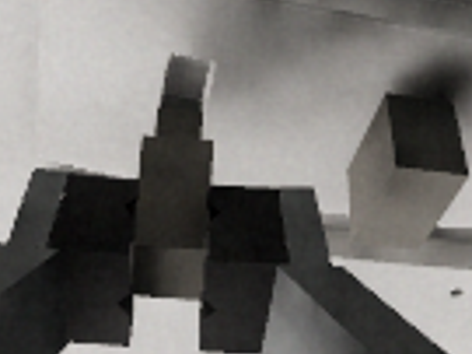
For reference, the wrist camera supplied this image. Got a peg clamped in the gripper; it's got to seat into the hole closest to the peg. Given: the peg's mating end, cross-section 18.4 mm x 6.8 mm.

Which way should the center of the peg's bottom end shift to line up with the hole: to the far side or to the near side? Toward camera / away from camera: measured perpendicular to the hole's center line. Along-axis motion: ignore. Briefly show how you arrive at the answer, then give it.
Leading end at (177, 158), hole at (183, 100)
Gap along the axis ≈ 11.3 mm
Pushed straight in, it lands at (185, 107)
Its miss has a component of 6.8 px to the far side
Scale that way ≈ 4.1 px/mm
Offset = 6.8 / 4.1 = 1.7 mm
Answer: near side

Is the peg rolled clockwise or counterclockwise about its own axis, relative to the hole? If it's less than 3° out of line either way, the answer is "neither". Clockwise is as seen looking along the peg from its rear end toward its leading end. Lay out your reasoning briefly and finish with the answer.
Across its leading end, its midline runs from (155, 156) to (198, 159)
Matched to the hole, that would run from (155, 154) to (198, 161)
So it's rolled about 6° counterclockwise
Answer: counterclockwise

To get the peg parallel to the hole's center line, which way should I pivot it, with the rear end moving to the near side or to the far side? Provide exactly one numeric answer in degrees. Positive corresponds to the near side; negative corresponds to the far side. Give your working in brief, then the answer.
If it were straight, the peg would be seen about 51° from end-on
It's seen about 36° from end-on
Its rear end leans 51 - 36 = 15° to the near side, so its leading end points to the far side
Answer: -15

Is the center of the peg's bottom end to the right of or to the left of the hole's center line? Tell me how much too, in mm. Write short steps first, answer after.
Leading end at (177, 158), hole at (183, 100)
Gap along the axis ≈ 11.3 mm
Pushed straight in, it lands at (185, 107)
Its miss has a component of 2.9 px right
Scale that way ≈ 5.95 px/mm
Offset = 2.9 / 5.95 = 0.5 mm
Answer: right, 0.5 mm

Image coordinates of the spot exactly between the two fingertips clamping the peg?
(172, 210)

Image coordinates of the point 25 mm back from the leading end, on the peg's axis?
(168, 270)

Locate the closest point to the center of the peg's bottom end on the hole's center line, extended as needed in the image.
(175, 151)

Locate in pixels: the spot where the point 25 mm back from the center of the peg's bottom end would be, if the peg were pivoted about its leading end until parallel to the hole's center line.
(154, 296)
